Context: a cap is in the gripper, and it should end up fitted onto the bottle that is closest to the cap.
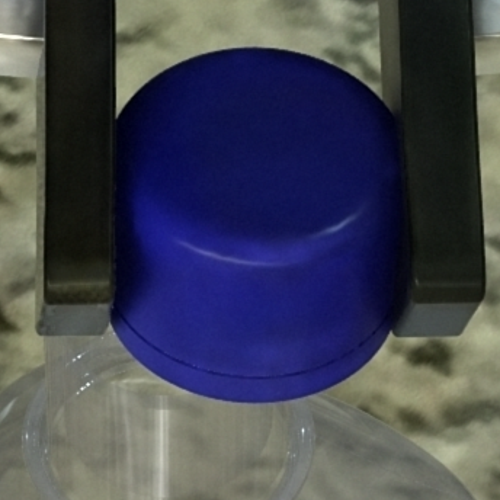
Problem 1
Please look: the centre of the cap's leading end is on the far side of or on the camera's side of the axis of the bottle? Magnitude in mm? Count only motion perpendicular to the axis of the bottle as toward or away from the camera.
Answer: 0.0 mm
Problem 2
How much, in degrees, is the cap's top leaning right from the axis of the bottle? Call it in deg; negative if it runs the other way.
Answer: 1.3
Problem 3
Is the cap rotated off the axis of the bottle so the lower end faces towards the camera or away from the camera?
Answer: Towards
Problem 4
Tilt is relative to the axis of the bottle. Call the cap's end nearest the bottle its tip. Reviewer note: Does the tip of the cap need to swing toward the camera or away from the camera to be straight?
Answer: The tip needs to swing 2.1° away from the camera.
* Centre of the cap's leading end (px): [250, 291]
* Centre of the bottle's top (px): [167, 311]
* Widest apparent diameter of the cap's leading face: 296 px
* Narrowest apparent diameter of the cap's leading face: 222 px
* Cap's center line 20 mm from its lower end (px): [258, 157]
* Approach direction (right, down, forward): [-0.02, 0.66, 0.75]
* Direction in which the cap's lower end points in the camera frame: [-0.04, 0.68, 0.73]
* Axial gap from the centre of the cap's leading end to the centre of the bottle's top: 3.4 mm
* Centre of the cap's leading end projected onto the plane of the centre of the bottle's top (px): [250, 312]
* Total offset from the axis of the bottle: 8.4 mm
